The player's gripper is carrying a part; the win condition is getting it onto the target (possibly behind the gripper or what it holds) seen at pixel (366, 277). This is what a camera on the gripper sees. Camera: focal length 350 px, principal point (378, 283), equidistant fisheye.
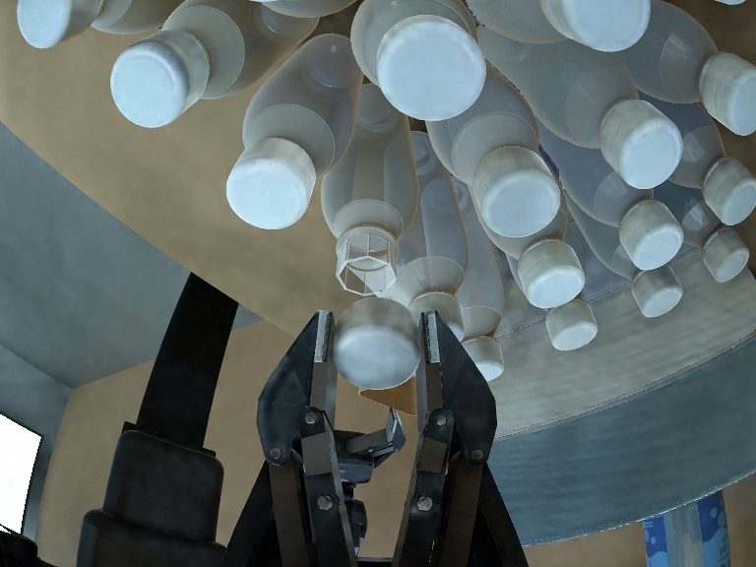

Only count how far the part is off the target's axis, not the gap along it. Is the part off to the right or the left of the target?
It's off to the right.

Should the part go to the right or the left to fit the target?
It should go to the left.

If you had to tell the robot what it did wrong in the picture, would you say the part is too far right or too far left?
I'd say it's too far right.

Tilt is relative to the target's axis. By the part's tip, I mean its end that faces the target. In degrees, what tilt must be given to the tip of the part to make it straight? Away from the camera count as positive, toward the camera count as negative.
-19.4°

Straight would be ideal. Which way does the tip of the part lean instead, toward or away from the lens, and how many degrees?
Away from the lens, 19.4°
